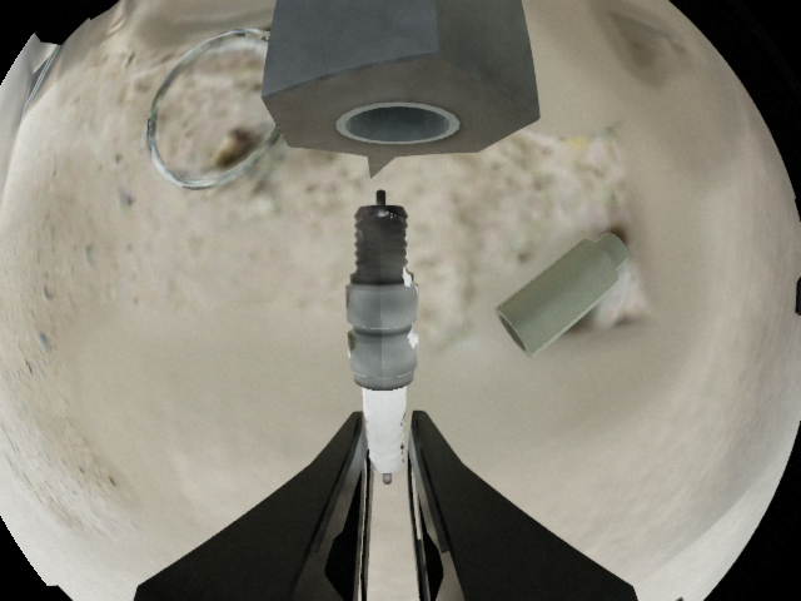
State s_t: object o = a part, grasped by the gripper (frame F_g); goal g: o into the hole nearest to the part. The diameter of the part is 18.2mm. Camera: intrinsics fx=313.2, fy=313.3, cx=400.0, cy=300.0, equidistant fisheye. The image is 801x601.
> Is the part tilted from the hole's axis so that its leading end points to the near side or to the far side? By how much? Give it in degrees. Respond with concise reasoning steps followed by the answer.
Leading end at x=380, y=189
50 mm back along its center line: x=383, y=381
If it were straight, that would be at x=383, y=381
The difference has a component of 0.3 px to the far side
At about 1.61 px/mm, that's 0.3 / 1.61 = 0.2 mm
Its back end leans asin(0.2 / 50) = 0° that way
Answer: 0 degrees
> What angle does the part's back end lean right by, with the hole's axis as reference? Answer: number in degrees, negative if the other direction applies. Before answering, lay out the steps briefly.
Leading end at x=380, y=189
50 mm back along its center line: x=383, y=381
If it were straight, that would be at x=383, y=381
The difference has a component of 0.2 px left
At about 3.68 px/mm, that's 0.2 / 3.68 = 0.1 mm
Its back end leans asin(0.1 / 50) = 0° that way
Answer: 0
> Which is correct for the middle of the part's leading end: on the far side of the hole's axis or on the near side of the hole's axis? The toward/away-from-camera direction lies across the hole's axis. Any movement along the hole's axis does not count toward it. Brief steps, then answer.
Leading end at x=380, y=189, hole at x=397, y=126
Gap along the axis ≈ 12.1 mm
Pushed straight in, it lands at x=380, y=142
Its miss has a component of 15.5 px to the far side
Scale that way ≈ 1.34 px/mm
Offset = 15.5 / 1.34 = 11.6 mm
Answer: Far side
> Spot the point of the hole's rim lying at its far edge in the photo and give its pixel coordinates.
x=396, y=141
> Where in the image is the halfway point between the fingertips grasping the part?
x=386, y=427
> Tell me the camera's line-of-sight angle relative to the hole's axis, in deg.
70 degrees
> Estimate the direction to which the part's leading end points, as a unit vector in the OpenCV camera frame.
[0.00, -0.98, -0.20]
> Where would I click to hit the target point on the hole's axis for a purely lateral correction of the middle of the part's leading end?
x=398, y=180
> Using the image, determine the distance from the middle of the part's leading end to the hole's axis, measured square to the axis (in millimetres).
12.2 mm
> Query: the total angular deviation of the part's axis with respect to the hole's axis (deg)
0 degrees
